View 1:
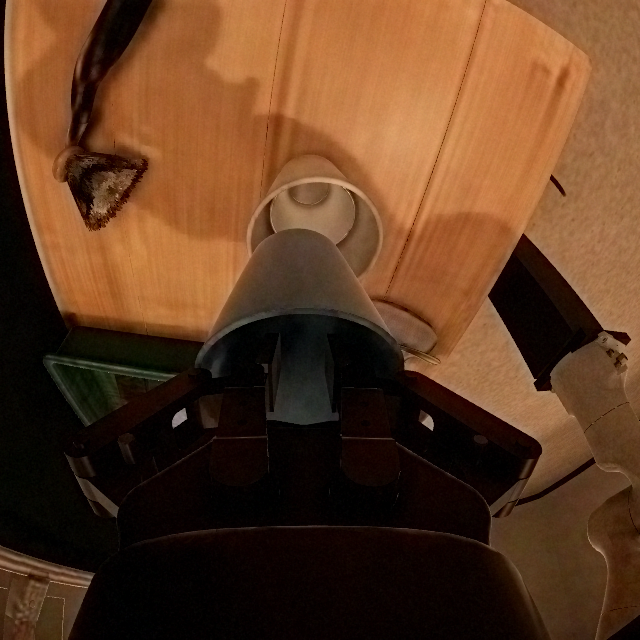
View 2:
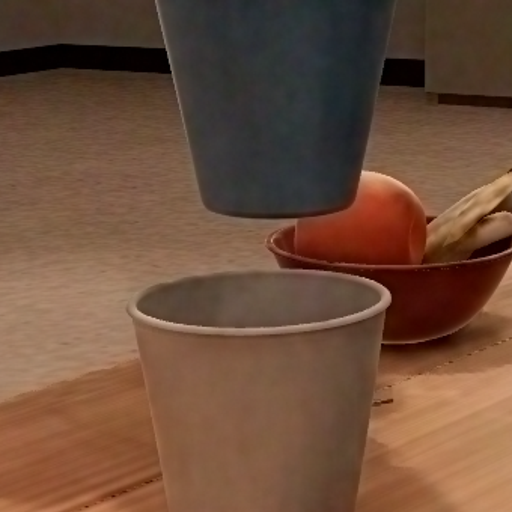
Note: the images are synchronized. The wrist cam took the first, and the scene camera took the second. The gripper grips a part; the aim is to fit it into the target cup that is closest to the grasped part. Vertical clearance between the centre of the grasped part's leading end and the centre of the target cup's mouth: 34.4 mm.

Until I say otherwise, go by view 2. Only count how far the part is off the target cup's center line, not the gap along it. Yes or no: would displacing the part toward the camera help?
No
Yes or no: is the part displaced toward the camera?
Yes
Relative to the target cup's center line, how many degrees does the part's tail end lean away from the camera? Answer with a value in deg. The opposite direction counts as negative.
1
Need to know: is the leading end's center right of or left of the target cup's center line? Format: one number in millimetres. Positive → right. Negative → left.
7.3
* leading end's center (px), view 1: (296,266)
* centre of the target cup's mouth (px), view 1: (315,244)
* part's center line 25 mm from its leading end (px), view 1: (297,295)
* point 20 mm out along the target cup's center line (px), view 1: (317,261)
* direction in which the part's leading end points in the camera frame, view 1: [-0.07, -0.70, 0.71]
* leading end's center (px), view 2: (278,207)
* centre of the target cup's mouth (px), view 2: (259,297)
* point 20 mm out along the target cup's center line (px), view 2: (258,241)
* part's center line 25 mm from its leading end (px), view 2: (277,133)
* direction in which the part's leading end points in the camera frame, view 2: [0.02, 0.96, 0.27]
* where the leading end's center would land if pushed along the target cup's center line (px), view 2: (280,305)
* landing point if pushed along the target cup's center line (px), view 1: (296,236)
